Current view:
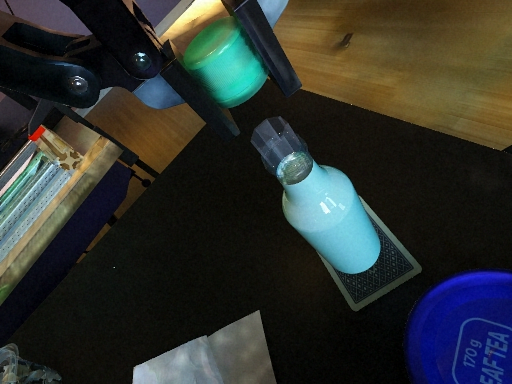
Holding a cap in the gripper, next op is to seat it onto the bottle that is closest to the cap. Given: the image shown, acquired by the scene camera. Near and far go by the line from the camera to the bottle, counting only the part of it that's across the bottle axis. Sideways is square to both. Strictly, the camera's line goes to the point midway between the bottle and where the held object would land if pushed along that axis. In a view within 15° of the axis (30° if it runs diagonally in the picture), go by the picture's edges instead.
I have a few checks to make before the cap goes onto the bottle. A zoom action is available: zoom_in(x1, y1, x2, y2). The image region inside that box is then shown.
zoom_in(170, 0, 370, 200)
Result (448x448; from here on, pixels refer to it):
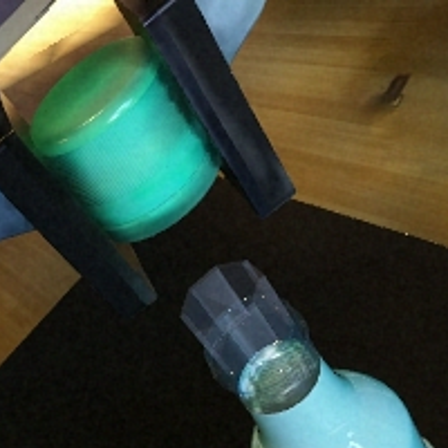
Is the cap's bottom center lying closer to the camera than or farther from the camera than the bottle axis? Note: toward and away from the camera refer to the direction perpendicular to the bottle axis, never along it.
closer
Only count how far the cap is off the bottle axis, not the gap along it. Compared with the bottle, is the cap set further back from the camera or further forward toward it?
Further forward
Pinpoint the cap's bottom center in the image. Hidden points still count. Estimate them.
(158, 188)
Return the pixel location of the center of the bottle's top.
(221, 296)
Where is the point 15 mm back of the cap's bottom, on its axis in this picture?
(107, 117)
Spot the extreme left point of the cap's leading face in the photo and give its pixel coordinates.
(101, 234)
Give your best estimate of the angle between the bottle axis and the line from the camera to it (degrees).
51
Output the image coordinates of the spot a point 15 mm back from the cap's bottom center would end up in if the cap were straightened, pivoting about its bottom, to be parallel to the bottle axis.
(108, 117)
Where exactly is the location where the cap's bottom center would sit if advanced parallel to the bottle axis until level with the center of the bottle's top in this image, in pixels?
(239, 304)
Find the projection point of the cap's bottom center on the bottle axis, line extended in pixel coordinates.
(139, 183)
